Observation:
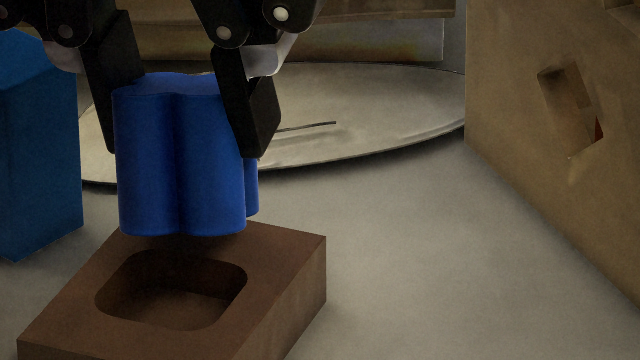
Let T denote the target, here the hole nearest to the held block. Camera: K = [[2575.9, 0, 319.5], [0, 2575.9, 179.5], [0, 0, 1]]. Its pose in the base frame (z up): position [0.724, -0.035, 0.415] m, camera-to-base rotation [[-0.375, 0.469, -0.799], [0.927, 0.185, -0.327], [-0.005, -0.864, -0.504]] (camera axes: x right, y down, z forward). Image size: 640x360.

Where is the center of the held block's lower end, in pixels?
[190, 221]

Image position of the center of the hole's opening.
[171, 288]

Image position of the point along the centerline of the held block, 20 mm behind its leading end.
[186, 152]

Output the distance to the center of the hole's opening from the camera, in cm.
72.7 cm

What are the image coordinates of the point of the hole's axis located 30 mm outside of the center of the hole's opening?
[167, 197]

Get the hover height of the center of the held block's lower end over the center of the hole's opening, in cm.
1.12 cm

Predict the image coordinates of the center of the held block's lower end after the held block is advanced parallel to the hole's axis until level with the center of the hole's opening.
[191, 254]

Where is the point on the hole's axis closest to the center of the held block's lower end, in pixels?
[170, 255]

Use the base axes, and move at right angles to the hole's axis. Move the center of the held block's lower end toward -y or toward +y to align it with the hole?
+y

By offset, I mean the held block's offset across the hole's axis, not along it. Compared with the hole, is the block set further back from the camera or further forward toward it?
Further back

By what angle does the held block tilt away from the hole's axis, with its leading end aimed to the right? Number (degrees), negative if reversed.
2

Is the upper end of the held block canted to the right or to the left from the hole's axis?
left

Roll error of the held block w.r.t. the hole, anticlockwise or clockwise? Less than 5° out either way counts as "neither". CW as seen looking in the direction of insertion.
anticlockwise

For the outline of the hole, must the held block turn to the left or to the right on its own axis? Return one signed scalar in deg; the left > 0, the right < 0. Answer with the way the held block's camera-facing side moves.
12

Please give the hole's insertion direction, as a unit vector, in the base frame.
[0.00, 0.00, -1.00]

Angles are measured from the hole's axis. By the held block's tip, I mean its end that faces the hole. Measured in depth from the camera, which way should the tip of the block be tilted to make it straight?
Away from the camera

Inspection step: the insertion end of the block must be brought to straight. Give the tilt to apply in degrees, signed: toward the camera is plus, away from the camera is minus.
-17°

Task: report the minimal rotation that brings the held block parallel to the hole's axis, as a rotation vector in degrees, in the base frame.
[-9, 15, 0]

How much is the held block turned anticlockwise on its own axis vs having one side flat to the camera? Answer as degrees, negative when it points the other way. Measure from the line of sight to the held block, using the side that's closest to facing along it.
-14

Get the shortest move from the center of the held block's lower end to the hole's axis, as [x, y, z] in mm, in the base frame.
[18.7, 2.3, 0.0]

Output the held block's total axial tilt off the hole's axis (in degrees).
17°
